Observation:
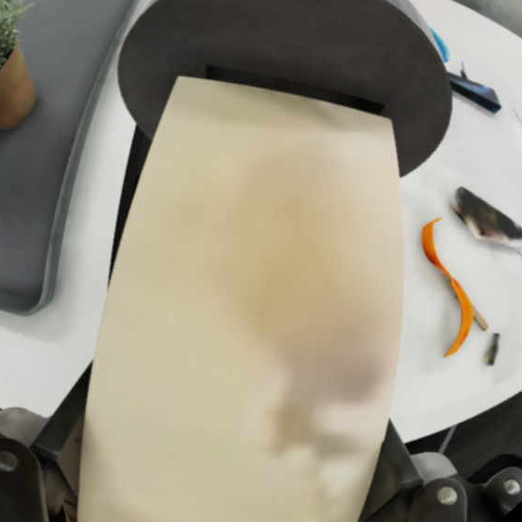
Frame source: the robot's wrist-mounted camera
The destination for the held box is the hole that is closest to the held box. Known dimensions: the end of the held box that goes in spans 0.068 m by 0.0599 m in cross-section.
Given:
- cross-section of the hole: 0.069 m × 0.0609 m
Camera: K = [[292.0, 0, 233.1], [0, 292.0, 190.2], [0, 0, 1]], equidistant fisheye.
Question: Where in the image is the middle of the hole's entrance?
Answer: (278, 129)

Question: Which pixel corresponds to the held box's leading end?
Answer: (272, 146)

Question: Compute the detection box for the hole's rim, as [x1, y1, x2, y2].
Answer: [194, 63, 385, 175]

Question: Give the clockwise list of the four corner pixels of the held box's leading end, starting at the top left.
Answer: (177, 74), (391, 118), (330, 193), (190, 168)

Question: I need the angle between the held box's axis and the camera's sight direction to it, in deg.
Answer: 56

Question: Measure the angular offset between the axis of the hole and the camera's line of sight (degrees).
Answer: 55

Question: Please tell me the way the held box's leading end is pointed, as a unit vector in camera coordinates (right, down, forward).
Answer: [0.17, -0.90, 0.41]

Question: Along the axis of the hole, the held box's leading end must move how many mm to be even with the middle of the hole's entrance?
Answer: 13.7 mm

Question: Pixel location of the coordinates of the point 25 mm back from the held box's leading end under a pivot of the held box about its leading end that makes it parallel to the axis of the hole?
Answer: (262, 208)

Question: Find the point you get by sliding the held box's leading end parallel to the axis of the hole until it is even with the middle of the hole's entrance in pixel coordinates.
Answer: (277, 117)

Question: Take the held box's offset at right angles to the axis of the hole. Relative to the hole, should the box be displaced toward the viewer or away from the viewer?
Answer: Away from the viewer

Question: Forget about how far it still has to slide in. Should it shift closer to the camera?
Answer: No

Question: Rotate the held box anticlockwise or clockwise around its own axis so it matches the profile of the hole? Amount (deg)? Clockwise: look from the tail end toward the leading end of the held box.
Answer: 1 degree anticlockwise

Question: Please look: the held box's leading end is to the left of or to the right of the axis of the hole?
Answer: left

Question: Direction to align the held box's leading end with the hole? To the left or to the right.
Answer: right

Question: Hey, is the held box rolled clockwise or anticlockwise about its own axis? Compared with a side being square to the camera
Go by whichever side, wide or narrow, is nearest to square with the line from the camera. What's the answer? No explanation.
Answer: clockwise

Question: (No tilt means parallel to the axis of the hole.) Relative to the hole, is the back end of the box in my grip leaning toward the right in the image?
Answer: Yes

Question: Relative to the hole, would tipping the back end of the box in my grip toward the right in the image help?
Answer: No

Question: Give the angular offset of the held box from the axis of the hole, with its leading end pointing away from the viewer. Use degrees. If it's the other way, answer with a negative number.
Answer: +3

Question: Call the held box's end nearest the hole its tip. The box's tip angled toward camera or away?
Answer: away
